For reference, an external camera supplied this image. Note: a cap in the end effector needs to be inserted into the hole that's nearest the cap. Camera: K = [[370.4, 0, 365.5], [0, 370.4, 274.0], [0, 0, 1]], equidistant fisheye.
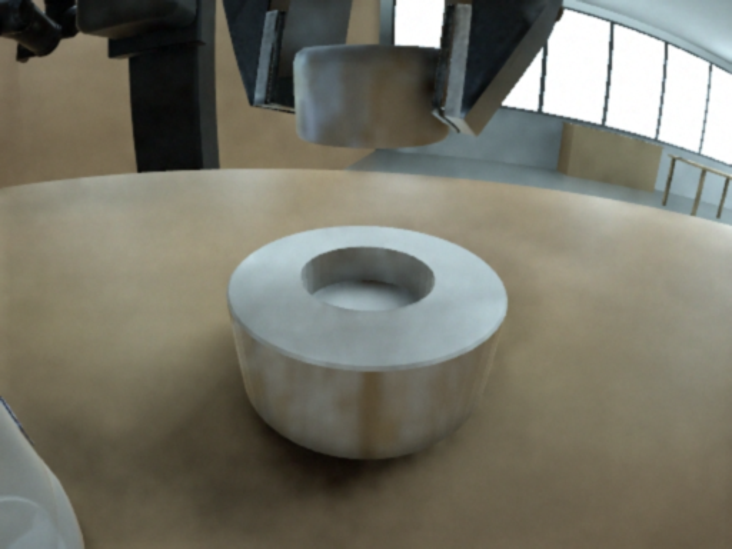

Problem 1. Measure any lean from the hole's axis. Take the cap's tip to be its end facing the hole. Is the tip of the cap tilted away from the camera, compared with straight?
Yes
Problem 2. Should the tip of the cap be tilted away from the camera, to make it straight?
No
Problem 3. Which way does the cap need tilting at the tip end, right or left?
Left
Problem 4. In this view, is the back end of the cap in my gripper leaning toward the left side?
Yes
